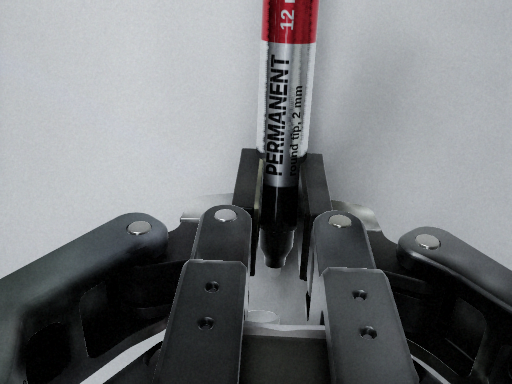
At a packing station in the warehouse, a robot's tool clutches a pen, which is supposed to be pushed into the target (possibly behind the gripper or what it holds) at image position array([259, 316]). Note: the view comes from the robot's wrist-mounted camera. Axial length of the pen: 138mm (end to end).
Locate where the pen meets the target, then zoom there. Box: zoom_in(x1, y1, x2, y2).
zoom_in(210, 190, 360, 340)
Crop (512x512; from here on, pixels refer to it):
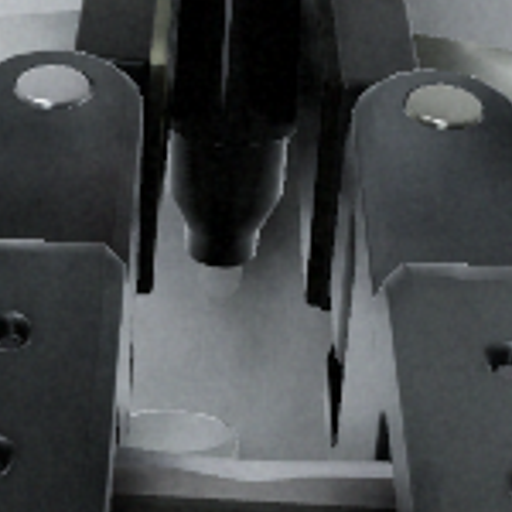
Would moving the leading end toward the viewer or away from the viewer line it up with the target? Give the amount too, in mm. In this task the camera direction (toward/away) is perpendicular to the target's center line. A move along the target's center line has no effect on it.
0 mm
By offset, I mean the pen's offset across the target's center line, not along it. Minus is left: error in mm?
4 mm
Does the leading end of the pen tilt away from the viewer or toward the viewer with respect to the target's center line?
Away
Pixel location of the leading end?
(217, 302)
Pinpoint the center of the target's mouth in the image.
(170, 431)
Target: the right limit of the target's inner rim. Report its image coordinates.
(229, 433)
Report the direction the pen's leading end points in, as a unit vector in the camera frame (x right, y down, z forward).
[-0.04, 0.92, 0.40]
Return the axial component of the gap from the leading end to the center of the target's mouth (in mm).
13 mm
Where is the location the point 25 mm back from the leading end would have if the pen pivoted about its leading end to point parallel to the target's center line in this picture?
(225, 48)
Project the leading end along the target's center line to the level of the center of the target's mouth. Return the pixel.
(213, 433)
